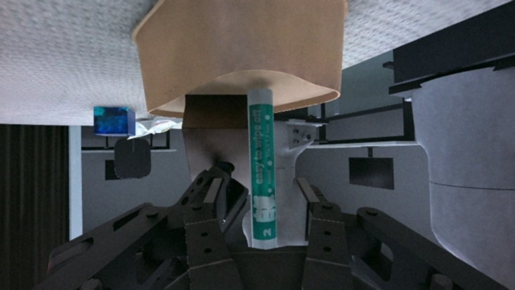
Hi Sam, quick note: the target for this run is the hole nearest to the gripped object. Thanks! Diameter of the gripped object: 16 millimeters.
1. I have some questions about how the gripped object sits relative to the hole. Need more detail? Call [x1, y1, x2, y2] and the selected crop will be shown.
[180, 110, 280, 210]
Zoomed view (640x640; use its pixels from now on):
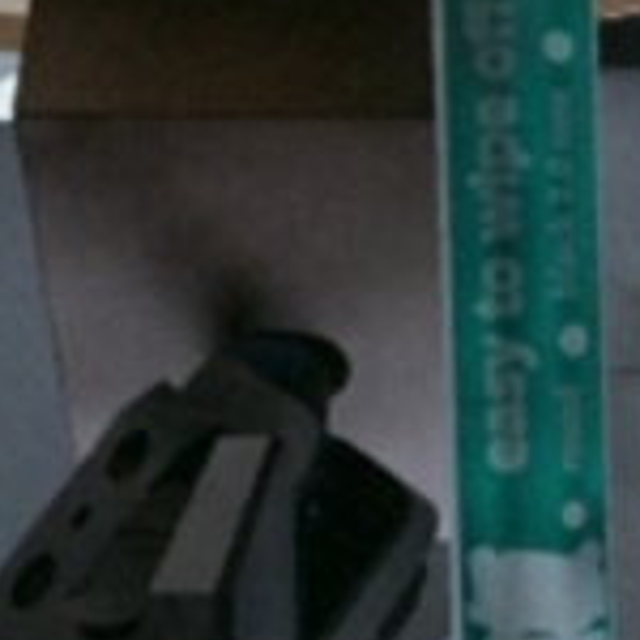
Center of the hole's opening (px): (283, 372)
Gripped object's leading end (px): (268, 375)
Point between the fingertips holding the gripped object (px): (294, 485)
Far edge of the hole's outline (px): (282, 412)
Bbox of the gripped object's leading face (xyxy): [204, 335, 332, 412]
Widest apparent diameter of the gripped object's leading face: 128 px
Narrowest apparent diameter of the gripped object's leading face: 75 px
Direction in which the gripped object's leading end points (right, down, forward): [0.01, -0.74, 0.67]
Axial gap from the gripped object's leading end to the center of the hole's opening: 1.6 mm
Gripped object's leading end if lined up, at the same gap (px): (283, 382)
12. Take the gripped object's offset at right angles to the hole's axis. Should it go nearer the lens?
No
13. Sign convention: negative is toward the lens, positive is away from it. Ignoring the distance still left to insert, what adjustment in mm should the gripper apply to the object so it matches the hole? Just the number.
1.6
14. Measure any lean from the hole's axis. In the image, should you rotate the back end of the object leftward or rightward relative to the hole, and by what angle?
Rightward, 6°
